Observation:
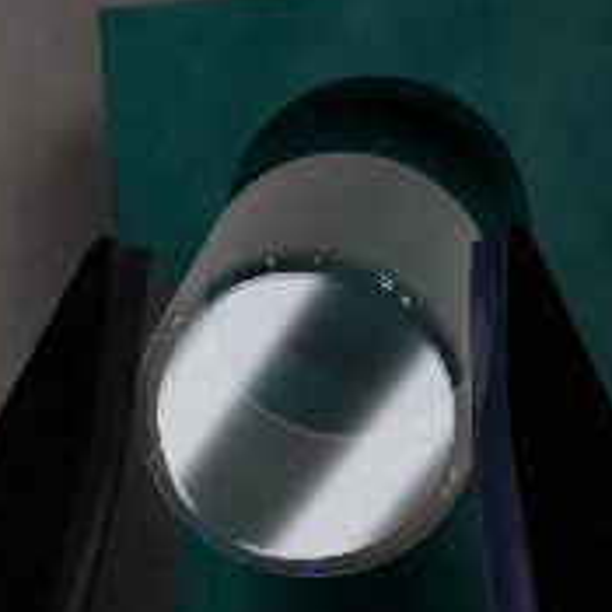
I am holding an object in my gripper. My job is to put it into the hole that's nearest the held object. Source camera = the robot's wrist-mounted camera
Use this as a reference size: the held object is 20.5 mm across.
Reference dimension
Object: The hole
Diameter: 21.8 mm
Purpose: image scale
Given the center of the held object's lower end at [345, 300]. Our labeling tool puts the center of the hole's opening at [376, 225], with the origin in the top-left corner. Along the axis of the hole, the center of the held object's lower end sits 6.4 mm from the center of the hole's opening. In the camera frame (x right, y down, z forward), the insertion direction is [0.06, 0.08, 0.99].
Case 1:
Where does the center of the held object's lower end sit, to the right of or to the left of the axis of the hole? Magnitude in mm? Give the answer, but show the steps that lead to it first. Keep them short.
Bottom at [345, 300], hole at [376, 225]
Gap along the axis ≈ 6.4 mm
Pushed straight in, it lands at [345, 304]
Its miss has a component of 31.5 px left
Scale that way ≈ 14.0 px/mm
Offset = 31.5 / 14.0 = 2.2 mm
So: Left, 2.2 mm

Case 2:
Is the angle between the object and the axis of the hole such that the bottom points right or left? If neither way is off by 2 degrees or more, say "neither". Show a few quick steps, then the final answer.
Bottom at [345, 300]
20 mm back along its center line: [313, 391]
If it were straight, that would be at [345, 283]
The difference has a component of 32.2 px left
At about 17.31 px/mm, that's 32.2 / 17.31 = 1.9 mm
Its top leans asin(1.9 / 20) = 5° that way, so its bottom points right
So: Right

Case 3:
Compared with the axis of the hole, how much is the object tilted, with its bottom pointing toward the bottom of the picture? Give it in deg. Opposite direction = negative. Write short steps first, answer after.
Bottom at [345, 300]
20 mm back along its center line: [313, 391]
If it were straight, that would be at [345, 283]
The difference has a component of 107.4 px toward the bottom of the picture
At about 17.3 px/mm, that's 107.4 / 17.3 = 6.2 mm
Its top leans asin(6.2 / 20) = 18° that way, so its bottom points toward the top of the picture
So: -18

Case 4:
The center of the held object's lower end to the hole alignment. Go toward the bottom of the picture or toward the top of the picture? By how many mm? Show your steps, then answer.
Bottom at [345, 300], hole at [376, 225]
Gap along the axis ≈ 6.4 mm
Pushed straight in, it lands at [345, 304]
Its miss has a component of 79.2 px toward the bottom of the picture
Scale that way ≈ 13.94 px/mm
Offset = 79.2 / 13.94 = 5.7 mm
So: Up, 5.7 mm
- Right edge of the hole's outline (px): [530, 224]
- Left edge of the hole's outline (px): [224, 226]
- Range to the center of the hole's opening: 13.6 cm
